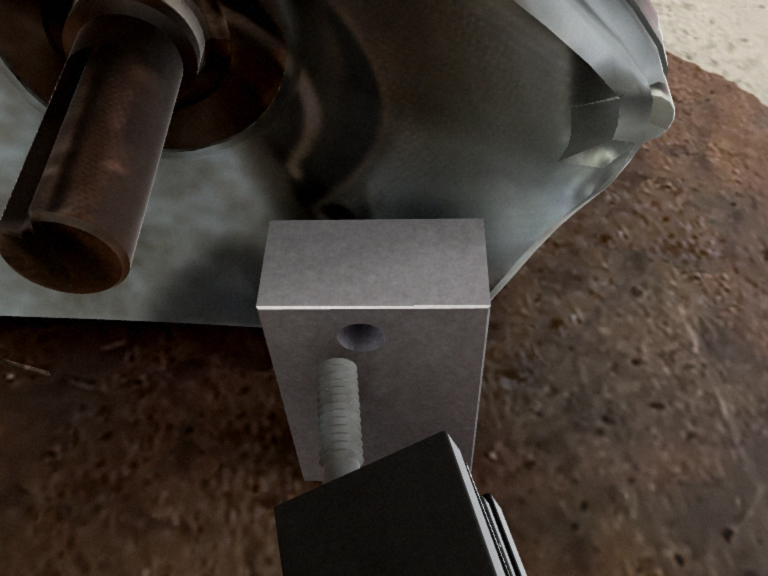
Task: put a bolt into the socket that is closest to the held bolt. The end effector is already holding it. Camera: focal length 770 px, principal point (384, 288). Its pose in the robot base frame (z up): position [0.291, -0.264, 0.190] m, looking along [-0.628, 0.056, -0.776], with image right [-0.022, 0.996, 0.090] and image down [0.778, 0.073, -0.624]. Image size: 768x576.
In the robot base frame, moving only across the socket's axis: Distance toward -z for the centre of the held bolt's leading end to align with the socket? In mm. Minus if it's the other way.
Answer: +0.2
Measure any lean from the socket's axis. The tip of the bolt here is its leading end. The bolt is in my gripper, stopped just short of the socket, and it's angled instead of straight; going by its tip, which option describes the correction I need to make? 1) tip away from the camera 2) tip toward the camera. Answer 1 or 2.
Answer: 2
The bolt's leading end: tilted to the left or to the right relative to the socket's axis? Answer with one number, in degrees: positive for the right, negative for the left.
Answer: -6
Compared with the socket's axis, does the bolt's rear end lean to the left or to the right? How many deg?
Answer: 6° right
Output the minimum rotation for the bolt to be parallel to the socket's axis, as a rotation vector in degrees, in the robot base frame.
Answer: [0, 3, -6]
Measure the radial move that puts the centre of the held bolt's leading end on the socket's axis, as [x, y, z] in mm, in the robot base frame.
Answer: [0.0, 4.4, -0.2]
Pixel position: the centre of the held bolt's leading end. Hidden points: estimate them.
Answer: (336, 370)
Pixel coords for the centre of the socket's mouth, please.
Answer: (361, 338)
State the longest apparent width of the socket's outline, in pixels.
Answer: 49
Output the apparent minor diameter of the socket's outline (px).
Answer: 28
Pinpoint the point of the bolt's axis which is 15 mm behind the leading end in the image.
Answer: (340, 440)
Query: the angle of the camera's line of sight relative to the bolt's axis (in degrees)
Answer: 55
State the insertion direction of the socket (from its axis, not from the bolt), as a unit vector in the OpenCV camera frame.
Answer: [0.02, -0.78, 0.63]
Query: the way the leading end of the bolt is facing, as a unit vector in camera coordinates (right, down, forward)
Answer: [-0.08, -0.75, 0.66]
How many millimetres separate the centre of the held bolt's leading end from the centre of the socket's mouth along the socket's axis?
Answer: 7.9 mm
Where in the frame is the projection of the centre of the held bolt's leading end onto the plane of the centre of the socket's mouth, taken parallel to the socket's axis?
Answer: (339, 335)
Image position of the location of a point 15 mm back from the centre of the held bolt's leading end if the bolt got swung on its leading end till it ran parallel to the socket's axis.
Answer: (331, 442)
